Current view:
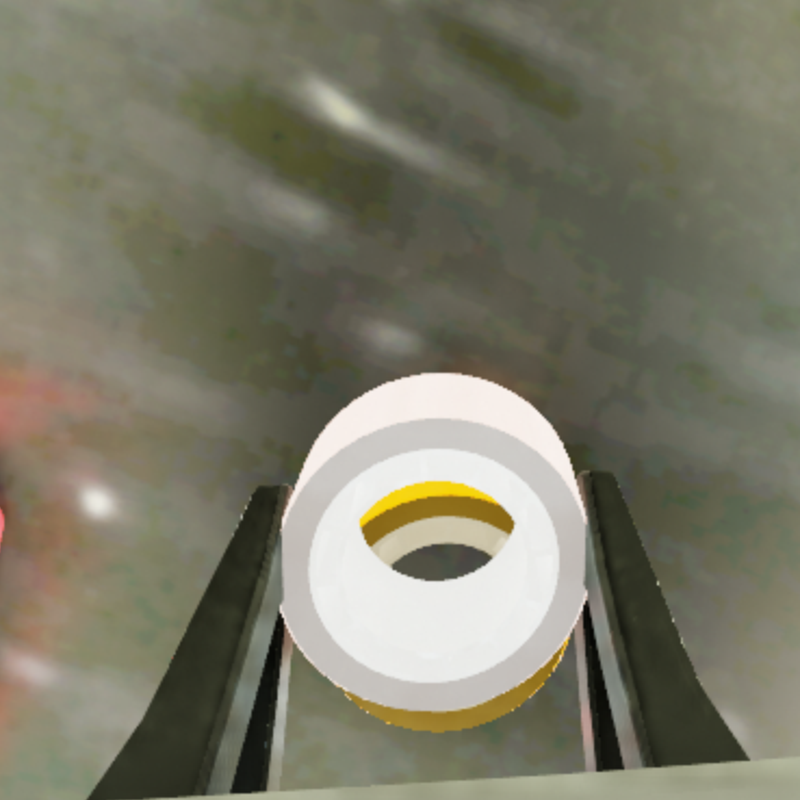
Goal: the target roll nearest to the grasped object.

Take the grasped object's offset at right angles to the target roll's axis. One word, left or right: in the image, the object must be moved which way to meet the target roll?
right
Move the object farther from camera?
Yes
